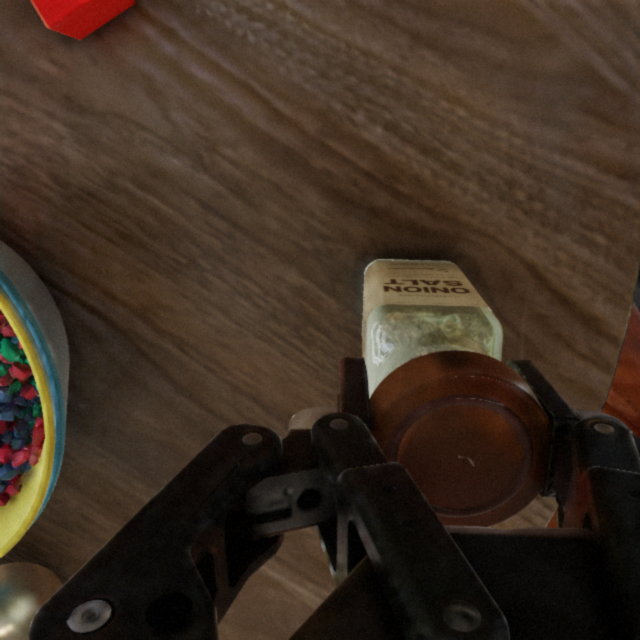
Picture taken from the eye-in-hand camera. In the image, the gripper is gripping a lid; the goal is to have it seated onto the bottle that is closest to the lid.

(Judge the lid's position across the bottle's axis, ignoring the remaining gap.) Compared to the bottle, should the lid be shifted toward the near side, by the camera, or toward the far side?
Toward the far side, 4 mm.
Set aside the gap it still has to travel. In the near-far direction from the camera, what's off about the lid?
It's too near the camera.
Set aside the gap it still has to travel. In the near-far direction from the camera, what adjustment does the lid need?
Move it farther from the camera.
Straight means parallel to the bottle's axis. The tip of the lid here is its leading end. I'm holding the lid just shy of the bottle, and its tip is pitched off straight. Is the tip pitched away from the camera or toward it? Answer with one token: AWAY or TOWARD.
TOWARD
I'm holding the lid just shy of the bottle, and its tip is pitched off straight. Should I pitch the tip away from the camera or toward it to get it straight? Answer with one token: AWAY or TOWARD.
AWAY
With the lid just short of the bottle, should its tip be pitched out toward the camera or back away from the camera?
Back away from the camera
